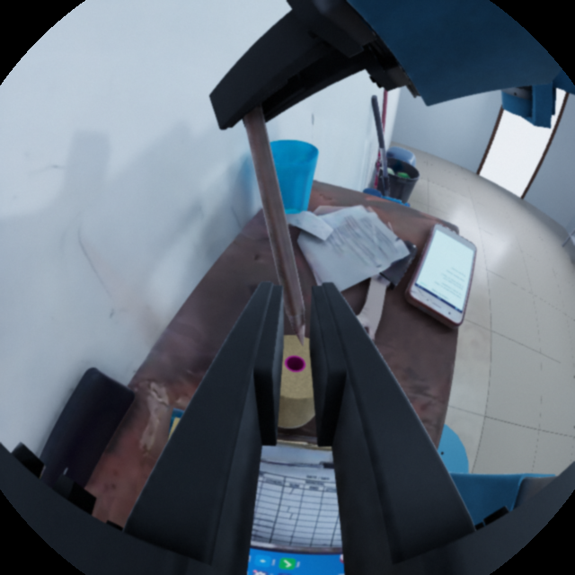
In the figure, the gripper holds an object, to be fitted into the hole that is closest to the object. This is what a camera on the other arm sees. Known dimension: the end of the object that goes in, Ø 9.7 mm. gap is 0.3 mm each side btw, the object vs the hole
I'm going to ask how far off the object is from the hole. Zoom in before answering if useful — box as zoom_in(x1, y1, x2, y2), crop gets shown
zoom_in(260, 290, 360, 390)
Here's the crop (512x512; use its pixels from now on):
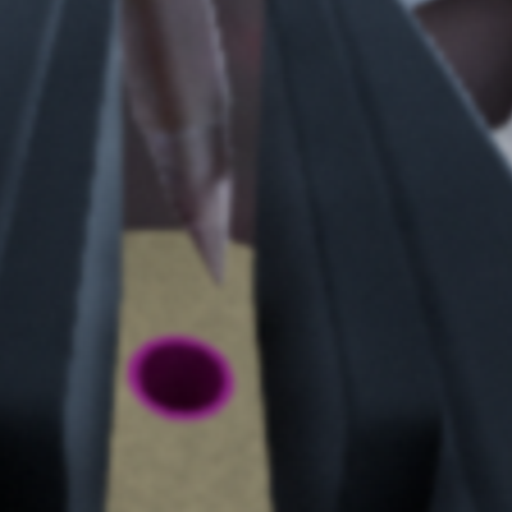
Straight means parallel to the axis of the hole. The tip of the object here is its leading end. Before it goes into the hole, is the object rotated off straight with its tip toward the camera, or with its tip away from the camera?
It's rotated with its tip toward the camera.
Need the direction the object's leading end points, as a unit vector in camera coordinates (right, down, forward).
[0.20, 0.93, 0.29]
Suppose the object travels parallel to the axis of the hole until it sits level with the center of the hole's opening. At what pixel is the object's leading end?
(195, 375)
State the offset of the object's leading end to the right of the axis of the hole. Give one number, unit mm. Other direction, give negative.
1.6
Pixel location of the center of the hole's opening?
(181, 377)
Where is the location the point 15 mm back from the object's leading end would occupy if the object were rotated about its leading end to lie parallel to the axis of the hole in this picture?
(243, 182)
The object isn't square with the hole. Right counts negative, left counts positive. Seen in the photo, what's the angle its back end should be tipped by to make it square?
-22°
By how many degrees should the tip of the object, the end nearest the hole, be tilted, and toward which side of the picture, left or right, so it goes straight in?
22° to the left
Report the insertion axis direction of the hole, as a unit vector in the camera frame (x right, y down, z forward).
[-0.12, 0.82, 0.56]
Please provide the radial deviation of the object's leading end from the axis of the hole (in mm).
1.8
